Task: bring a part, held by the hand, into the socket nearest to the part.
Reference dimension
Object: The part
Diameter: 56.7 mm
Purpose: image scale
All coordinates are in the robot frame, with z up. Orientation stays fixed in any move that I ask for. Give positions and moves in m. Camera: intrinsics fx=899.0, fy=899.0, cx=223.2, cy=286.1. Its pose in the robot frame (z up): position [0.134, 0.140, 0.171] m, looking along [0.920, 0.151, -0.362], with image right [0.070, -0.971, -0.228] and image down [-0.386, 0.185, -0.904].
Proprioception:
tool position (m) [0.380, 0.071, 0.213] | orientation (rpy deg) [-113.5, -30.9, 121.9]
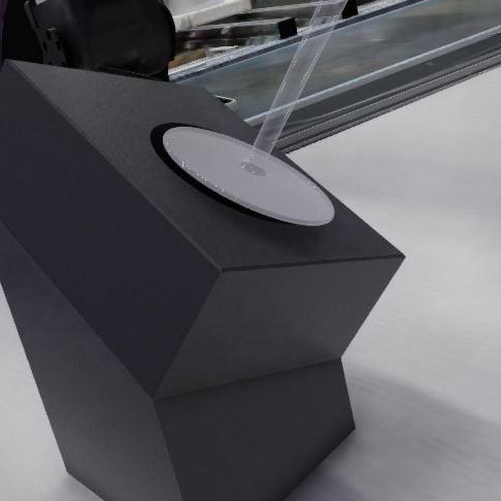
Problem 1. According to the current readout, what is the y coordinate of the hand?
0.071 m
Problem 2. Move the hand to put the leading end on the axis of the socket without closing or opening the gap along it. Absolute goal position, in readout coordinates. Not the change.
[0.388, 0.074, 0.216]
